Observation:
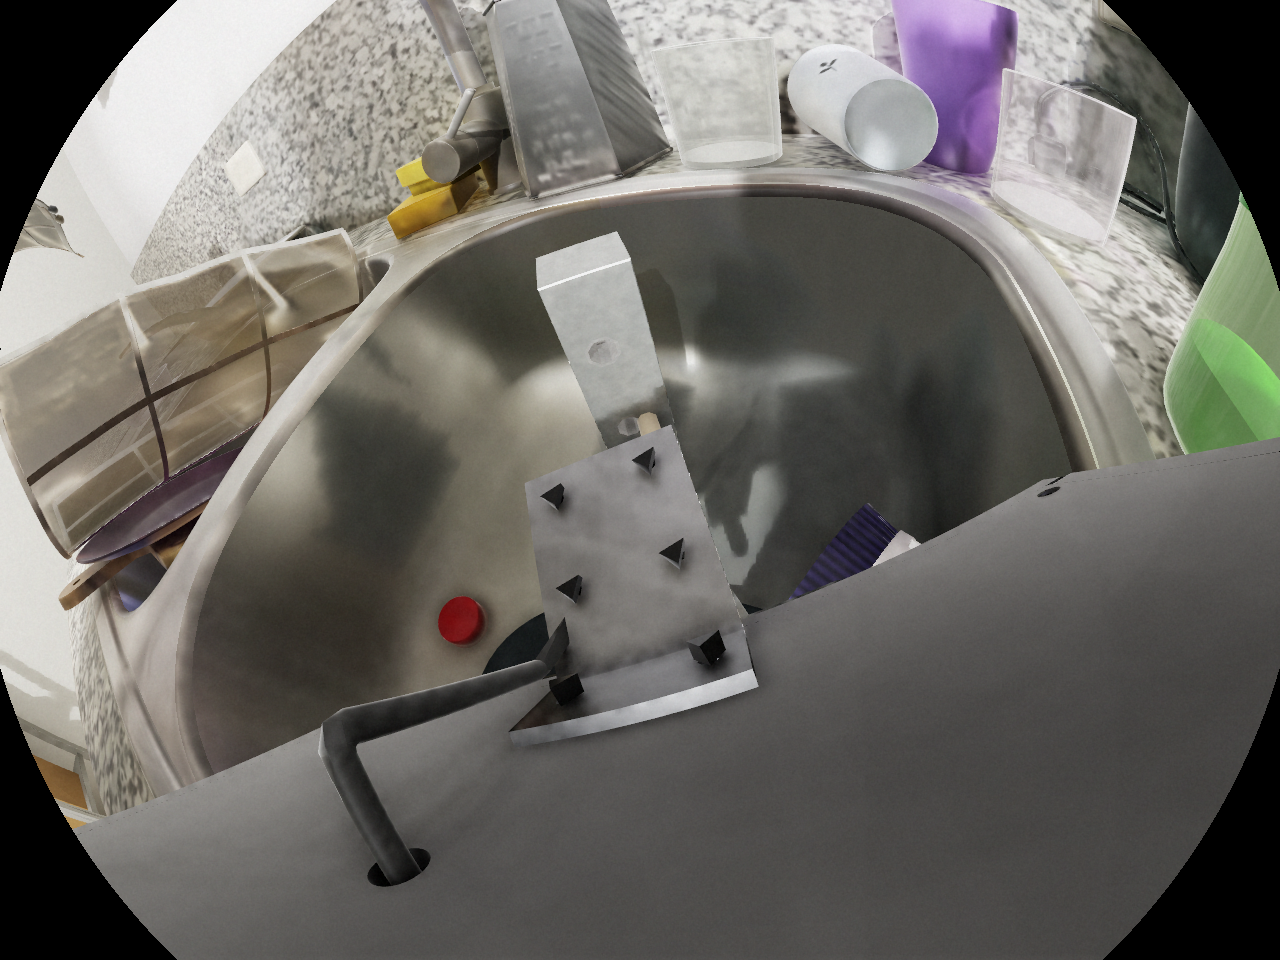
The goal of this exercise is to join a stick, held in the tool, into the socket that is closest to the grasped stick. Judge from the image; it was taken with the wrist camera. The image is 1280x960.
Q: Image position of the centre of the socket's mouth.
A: (630,426)

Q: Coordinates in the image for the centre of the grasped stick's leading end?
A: (647,420)

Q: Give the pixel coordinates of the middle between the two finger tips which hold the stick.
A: (712,632)

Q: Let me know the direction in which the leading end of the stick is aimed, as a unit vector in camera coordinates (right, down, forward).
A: [-0.20, -0.75, 0.63]

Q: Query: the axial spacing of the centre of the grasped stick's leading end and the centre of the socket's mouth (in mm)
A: 4.6 mm

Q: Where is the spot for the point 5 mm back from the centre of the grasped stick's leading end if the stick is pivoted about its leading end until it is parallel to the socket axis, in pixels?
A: (649,427)

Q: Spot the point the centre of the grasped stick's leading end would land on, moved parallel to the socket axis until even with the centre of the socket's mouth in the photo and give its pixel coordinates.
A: (645,414)

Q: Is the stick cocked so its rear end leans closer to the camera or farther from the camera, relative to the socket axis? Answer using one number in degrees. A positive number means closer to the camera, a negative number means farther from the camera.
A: 0

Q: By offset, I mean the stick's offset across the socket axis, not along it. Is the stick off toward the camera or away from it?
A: toward

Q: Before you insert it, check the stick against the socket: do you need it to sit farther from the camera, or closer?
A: Farther

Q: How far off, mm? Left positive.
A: -9.2 mm

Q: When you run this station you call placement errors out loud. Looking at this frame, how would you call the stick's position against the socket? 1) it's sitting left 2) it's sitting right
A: 2
